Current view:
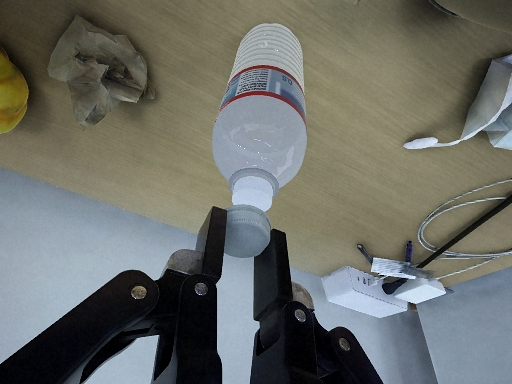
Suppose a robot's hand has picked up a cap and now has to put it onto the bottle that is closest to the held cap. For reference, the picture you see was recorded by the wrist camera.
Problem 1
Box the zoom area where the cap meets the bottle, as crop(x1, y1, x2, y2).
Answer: crop(180, 170, 290, 280)
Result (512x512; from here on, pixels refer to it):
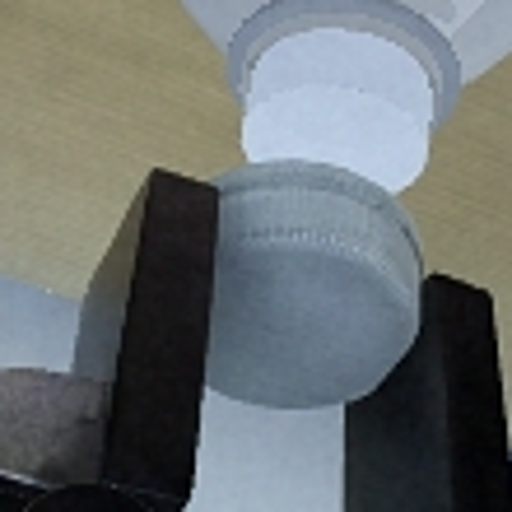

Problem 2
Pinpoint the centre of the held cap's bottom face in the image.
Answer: (294, 253)

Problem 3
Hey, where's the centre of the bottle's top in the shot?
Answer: (333, 148)

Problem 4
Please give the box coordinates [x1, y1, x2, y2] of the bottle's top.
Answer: [240, 86, 426, 203]

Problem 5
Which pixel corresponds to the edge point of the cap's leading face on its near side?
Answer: (304, 158)

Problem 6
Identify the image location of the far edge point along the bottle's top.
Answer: (325, 203)

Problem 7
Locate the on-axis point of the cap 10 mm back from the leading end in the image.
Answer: (289, 323)

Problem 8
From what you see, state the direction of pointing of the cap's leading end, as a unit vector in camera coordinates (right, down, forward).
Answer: [0.01, -0.63, 0.77]

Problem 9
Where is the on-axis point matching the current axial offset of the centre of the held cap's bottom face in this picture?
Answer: (319, 260)

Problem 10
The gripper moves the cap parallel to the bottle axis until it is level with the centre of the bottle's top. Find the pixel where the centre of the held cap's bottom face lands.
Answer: (310, 141)

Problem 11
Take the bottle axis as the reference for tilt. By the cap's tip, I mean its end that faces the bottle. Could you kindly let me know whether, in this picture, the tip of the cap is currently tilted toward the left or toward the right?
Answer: The tip is tilted toward the left.

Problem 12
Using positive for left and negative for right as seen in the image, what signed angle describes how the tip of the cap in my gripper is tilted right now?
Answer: 3.4°

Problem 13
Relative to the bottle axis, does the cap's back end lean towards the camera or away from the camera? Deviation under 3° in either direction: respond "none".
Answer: towards

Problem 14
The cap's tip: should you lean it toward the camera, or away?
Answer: toward

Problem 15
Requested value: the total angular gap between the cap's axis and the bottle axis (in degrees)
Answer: 10.7°
